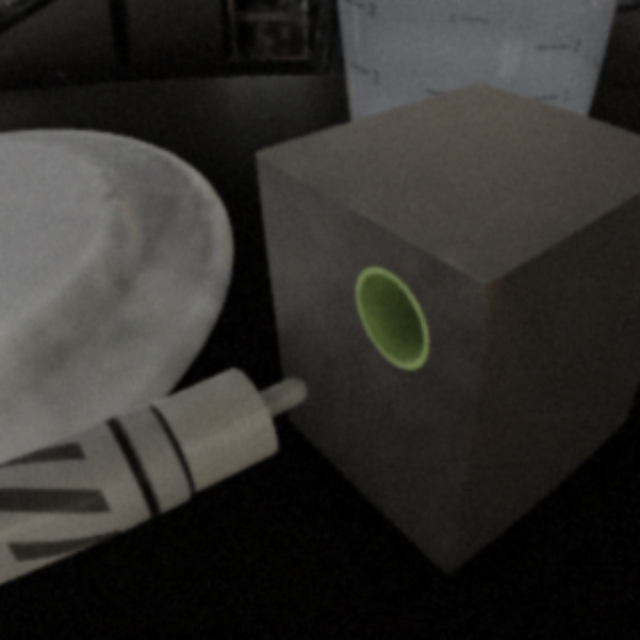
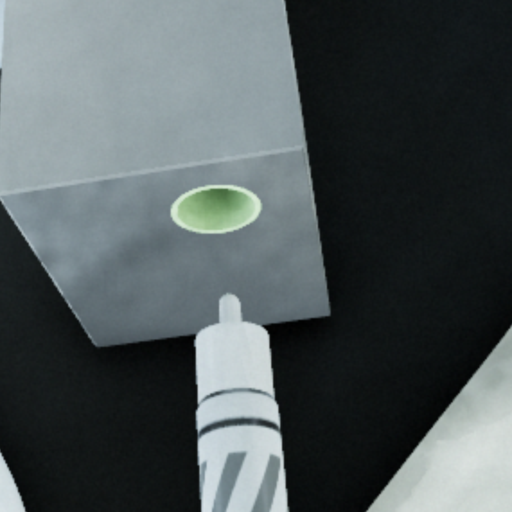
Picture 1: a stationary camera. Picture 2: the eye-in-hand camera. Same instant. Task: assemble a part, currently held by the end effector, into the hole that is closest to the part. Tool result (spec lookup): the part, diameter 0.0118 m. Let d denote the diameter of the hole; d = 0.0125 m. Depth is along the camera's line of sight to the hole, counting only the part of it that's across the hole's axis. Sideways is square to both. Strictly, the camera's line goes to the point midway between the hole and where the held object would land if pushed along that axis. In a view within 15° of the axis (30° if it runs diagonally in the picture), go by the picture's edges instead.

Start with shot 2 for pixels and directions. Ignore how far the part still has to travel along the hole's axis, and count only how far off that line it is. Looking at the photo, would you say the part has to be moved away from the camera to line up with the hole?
No
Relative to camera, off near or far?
Far
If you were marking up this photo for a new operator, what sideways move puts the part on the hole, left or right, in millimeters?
Left, 0.9 mm
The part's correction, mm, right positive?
-0.9 mm
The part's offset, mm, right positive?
0.9 mm
